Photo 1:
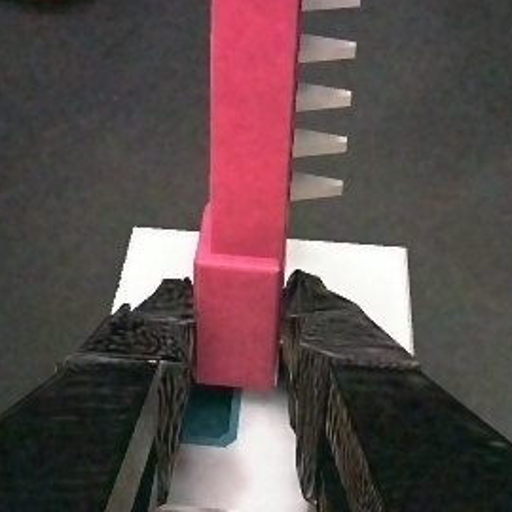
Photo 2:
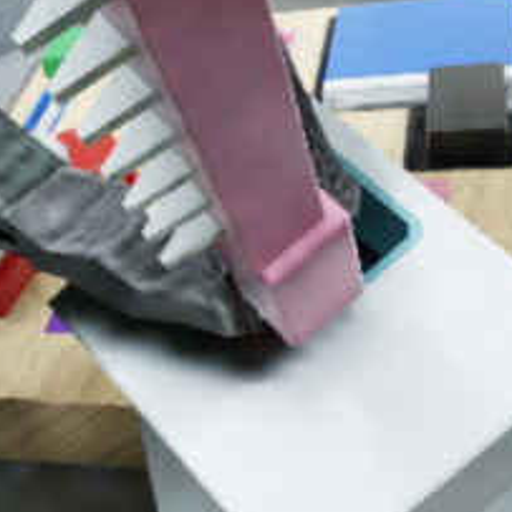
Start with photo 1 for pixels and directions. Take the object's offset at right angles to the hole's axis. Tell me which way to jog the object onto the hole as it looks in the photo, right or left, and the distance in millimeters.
Left, 8.7 millimeters

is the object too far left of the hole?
no

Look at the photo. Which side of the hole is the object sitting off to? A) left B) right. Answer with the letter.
B

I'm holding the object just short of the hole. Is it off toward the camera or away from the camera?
It's off away from the camera.

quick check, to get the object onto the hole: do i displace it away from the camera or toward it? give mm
toward the camera, 3.8 mm

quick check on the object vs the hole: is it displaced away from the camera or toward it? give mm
away from the camera, 3.8 mm

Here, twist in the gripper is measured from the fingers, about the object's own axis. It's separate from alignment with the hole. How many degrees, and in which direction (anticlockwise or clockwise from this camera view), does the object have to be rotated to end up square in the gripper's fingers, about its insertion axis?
5°, anticlockwise
